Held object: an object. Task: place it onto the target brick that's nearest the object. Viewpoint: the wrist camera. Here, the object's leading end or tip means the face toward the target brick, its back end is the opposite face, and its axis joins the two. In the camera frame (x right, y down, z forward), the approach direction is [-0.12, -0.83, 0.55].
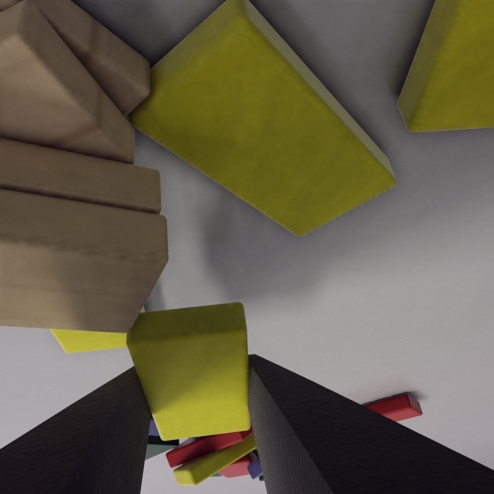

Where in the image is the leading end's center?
(196, 364)
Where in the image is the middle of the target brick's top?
(88, 315)
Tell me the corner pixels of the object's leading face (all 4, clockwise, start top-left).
(126, 311), (243, 298), (247, 403), (161, 414)
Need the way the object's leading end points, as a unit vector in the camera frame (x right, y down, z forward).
[-0.12, -0.72, 0.69]
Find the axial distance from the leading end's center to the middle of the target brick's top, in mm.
14 mm
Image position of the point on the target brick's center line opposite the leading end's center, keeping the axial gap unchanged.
(84, 374)
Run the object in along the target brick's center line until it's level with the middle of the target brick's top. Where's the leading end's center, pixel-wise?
(192, 307)
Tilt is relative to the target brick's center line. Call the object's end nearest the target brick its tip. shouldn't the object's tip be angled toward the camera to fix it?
yes
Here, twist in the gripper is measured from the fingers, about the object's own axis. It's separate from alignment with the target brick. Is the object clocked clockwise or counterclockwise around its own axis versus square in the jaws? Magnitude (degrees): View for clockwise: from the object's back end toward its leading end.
counterclockwise, 2 deg
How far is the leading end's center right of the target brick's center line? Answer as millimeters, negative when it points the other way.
23
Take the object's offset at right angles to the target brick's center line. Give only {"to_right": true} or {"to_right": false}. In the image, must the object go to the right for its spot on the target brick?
{"to_right": false}
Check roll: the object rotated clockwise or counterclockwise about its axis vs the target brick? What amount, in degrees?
counterclockwise, 4 deg
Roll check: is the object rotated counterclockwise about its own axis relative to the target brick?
yes
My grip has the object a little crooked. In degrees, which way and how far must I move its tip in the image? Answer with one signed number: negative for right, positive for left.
2°
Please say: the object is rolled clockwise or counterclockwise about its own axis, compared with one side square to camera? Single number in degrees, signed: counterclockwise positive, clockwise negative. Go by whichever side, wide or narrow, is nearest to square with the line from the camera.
4
